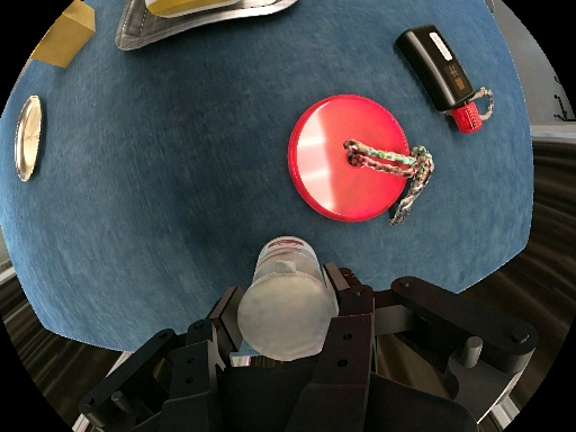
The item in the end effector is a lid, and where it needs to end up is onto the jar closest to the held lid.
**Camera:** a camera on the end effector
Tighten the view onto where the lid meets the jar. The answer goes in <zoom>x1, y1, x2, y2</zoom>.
<zoom>200, 210, 360, 370</zoom>
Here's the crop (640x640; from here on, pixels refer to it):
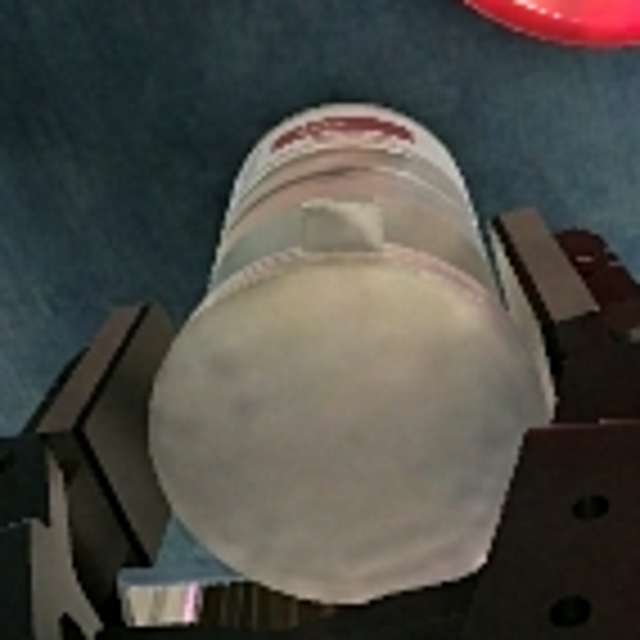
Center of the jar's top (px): [352, 327]
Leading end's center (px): [352, 418]
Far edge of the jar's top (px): [355, 437]
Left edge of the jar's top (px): [203, 328]
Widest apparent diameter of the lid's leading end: 375 px
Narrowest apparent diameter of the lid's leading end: 325 px
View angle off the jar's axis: 34 degrees
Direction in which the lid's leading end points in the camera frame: [0.04, 0.00, 1.00]
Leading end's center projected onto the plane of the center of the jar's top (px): [349, 323]
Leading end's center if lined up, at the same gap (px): [355, 422]
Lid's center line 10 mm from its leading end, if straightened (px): [353, 467]
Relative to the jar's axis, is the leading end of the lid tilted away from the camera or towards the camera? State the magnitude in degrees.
14 degrees away
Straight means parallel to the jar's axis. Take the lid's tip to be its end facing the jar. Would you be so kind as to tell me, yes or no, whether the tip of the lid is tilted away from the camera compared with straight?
Yes
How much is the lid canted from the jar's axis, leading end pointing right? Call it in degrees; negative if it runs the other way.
3
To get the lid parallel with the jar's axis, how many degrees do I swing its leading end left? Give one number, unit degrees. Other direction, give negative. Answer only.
3
